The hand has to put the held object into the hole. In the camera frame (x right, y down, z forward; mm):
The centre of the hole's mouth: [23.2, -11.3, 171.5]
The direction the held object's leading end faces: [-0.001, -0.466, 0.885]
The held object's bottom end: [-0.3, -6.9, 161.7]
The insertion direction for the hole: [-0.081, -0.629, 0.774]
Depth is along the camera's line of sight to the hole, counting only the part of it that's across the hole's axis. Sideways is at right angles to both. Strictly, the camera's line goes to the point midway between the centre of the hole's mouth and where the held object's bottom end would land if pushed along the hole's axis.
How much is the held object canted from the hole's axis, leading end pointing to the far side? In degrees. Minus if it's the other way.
+12

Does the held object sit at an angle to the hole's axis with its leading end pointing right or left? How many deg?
Right, 2°

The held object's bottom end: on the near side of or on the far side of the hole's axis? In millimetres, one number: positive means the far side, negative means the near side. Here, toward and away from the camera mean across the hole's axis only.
-8

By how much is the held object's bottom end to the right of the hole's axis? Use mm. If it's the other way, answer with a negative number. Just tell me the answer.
-23
